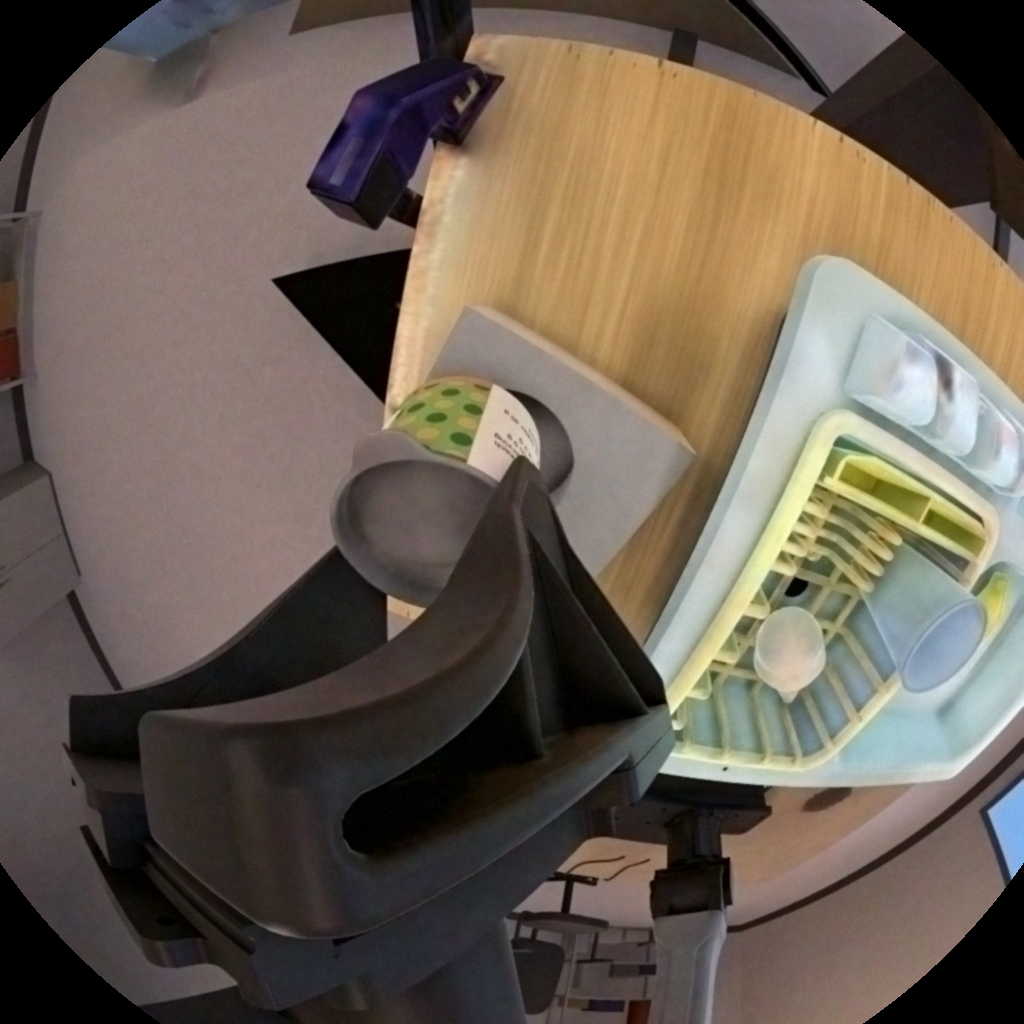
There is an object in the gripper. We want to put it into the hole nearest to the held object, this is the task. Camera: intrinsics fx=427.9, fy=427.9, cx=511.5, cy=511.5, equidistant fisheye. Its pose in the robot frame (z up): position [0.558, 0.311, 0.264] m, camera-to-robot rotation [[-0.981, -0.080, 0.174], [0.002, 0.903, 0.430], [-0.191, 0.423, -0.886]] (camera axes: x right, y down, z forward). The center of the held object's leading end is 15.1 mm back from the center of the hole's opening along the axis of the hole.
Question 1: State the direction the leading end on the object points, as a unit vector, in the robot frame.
[0.09, -0.25, -0.96]
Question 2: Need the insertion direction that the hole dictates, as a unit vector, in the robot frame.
[0.00, 0.00, -1.00]
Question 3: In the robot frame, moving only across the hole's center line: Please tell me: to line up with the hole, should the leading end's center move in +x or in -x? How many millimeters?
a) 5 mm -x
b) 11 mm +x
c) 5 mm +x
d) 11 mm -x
d
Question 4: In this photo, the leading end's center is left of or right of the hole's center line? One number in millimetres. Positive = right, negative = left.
-11
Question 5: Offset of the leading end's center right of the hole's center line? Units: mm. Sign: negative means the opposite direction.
-11
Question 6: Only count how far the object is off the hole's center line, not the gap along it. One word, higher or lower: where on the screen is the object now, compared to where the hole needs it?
higher
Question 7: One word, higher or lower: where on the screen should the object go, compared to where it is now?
lower
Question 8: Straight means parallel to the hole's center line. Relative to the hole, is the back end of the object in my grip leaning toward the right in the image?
Yes
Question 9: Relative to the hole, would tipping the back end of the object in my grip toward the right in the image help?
No
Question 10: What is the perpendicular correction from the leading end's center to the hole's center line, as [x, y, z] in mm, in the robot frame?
[-11.1, 10.7, 0.0]
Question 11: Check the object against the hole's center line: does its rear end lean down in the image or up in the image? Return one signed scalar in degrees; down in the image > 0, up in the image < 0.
14
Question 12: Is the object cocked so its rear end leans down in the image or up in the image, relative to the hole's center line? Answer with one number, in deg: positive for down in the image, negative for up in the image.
14
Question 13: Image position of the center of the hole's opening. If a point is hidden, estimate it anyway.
(499, 461)
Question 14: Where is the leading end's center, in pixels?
(463, 446)
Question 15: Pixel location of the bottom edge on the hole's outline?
(500, 527)
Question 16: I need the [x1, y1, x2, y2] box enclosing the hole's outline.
[430, 388, 573, 527]
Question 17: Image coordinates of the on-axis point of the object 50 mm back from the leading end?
(433, 532)
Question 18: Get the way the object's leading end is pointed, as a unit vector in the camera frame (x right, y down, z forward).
[0.10, -0.64, 0.76]
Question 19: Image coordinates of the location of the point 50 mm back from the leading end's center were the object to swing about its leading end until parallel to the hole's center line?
(414, 495)
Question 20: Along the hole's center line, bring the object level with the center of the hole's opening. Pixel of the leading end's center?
(474, 436)
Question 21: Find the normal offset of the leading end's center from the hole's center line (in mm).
15 mm
